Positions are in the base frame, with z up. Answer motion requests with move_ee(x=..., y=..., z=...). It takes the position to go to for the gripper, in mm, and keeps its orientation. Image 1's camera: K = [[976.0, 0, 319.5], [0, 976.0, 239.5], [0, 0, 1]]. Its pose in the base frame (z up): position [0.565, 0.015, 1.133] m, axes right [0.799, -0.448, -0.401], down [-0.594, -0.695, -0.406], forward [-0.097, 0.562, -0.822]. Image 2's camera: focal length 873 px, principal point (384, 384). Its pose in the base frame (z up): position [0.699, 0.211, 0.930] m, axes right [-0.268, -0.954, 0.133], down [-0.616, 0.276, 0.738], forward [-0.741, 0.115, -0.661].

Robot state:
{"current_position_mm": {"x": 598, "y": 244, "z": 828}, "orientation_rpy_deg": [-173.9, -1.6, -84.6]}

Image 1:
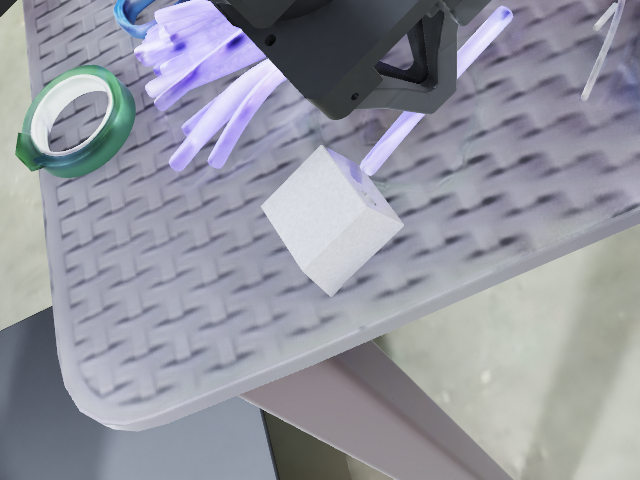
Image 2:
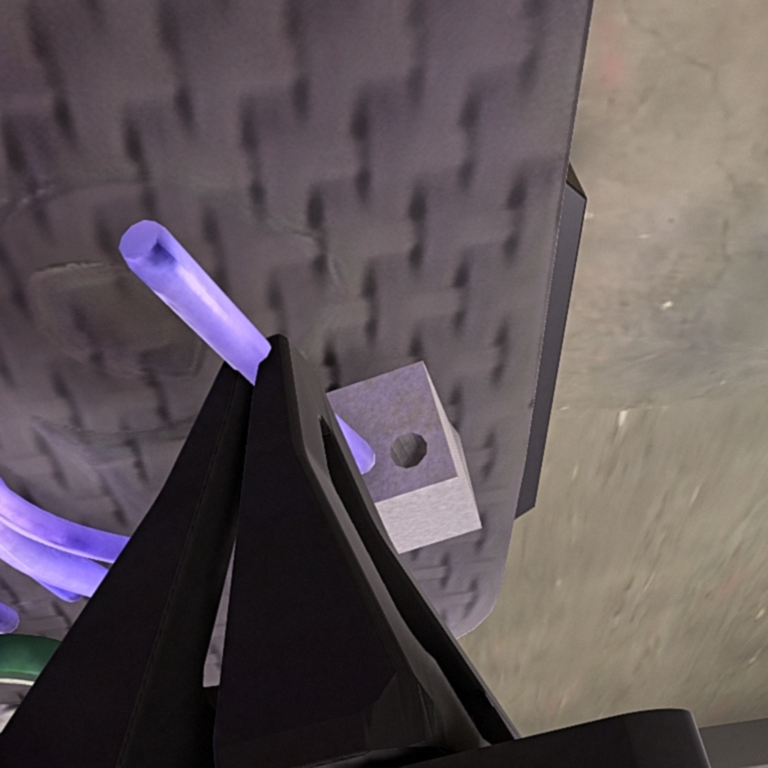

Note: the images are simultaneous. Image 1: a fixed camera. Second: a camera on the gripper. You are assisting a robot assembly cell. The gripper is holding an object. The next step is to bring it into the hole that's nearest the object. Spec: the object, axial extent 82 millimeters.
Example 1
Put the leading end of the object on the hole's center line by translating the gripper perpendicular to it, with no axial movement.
move_ee(x=598, y=235, z=826)
